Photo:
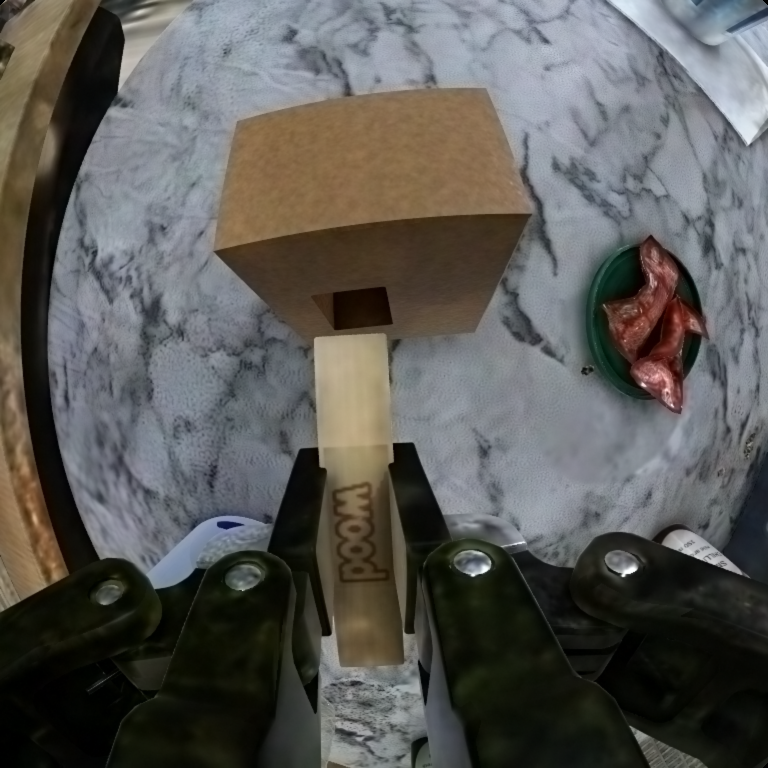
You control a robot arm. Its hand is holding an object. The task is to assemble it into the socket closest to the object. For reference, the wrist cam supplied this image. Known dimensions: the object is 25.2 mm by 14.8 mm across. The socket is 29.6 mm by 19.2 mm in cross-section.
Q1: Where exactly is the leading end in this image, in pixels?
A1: (352, 346)

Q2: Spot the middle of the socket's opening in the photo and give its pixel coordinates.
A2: (356, 311)

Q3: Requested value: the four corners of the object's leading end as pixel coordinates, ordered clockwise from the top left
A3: (313, 336), (386, 332), (382, 354), (327, 357)

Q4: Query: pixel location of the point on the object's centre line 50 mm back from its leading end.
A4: (365, 556)

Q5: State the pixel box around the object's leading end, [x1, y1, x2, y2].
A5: [313, 332, 386, 357]

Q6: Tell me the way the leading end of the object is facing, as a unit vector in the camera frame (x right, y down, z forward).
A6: [-0.06, -0.99, 0.09]

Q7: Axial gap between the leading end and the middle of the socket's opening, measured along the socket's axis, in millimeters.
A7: 15.0 mm

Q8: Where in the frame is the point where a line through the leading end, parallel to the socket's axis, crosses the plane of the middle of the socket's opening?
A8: (349, 288)

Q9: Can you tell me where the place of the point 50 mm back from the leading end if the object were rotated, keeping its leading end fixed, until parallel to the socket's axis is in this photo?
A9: (368, 561)

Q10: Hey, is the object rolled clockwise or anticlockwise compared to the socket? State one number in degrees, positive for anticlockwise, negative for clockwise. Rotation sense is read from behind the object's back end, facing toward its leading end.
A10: -7

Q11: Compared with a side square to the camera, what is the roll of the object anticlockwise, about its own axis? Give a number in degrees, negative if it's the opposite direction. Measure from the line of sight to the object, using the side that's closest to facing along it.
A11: 2

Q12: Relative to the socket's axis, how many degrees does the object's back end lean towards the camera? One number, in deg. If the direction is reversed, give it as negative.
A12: -5

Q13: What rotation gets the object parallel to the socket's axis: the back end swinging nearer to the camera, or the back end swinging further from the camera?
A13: Nearer

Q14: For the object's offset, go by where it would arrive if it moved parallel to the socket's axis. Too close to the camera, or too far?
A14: Too close.

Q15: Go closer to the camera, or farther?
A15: Farther.
